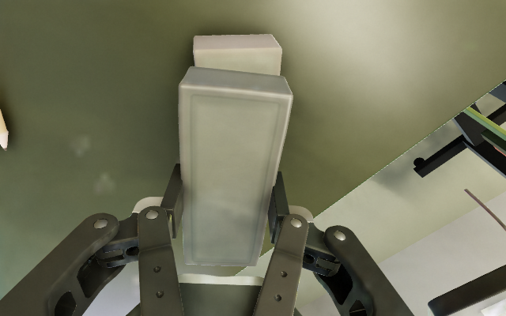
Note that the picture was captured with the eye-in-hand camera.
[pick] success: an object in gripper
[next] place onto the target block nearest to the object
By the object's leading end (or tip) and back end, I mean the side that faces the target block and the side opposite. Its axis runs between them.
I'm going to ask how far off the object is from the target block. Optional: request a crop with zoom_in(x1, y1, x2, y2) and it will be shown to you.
zoom_in(80, 6, 390, 316)
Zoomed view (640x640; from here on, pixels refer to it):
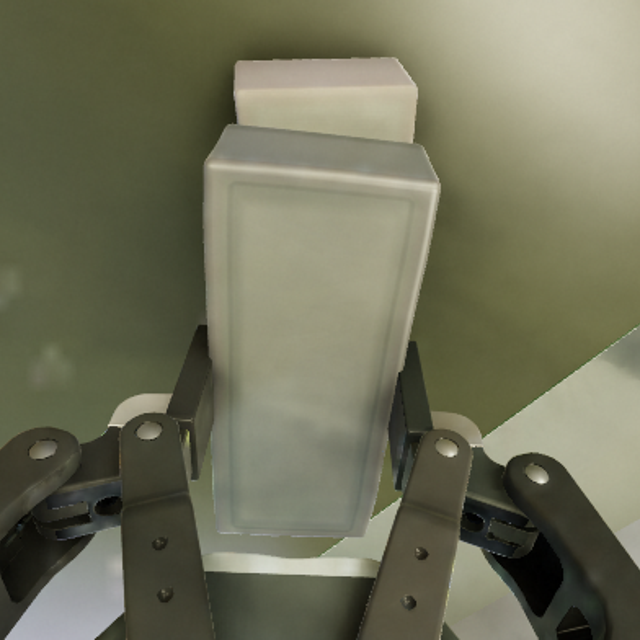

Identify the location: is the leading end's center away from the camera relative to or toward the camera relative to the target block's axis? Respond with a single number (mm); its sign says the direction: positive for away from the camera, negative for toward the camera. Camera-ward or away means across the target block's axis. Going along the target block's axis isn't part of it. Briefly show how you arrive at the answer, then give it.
Leading end at (308, 334), target block at (330, 278)
Gap along the axis ≈ 19.2 mm
Pushed straight on, it lands at (303, 296)
Its miss has a component of 12.4 px away from the camera
Scale that way ≈ 2.34 px/mm
Offset = 12.4 / 2.34 = 5.3 mm
So: 5.3

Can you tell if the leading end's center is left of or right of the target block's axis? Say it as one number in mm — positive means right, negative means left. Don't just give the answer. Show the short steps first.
Leading end at (308, 334), target block at (330, 278)
Gap along the axis ≈ 19.2 mm
Pushed straight on, it lands at (303, 296)
Its miss has a component of 30.1 px left
Scale that way ≈ 2.97 px/mm
Offset = 30.1 / 2.97 = 10.1 mm
So: -10.1

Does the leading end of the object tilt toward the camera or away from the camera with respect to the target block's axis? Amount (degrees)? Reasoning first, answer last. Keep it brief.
If it were straight, the object would be seen about 43° from end-on
It's seen about 36° from end-on
Its back end leans 43 - 36 = 7° toward the camera, so its leading end points away from the camera
So: away, 7°

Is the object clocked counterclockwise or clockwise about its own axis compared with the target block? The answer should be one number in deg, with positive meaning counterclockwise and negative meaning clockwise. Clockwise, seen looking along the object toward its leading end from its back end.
-6

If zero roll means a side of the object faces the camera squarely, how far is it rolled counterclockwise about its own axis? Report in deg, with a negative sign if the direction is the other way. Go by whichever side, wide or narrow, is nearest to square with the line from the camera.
-2

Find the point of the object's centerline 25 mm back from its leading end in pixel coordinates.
(305, 387)

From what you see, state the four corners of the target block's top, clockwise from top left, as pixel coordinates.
(235, 91), (421, 87), (389, 395), (269, 407)

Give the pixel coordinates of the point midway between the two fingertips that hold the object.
(307, 353)

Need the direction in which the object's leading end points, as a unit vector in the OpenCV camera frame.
[-0.04, -0.56, 0.83]

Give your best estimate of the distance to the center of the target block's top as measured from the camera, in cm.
18.6 cm

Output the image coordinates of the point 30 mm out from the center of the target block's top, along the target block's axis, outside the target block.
(343, 339)

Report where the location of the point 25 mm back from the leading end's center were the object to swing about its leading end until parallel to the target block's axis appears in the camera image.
(316, 393)

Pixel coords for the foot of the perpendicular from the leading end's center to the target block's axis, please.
(338, 316)

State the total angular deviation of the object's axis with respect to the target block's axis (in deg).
9°
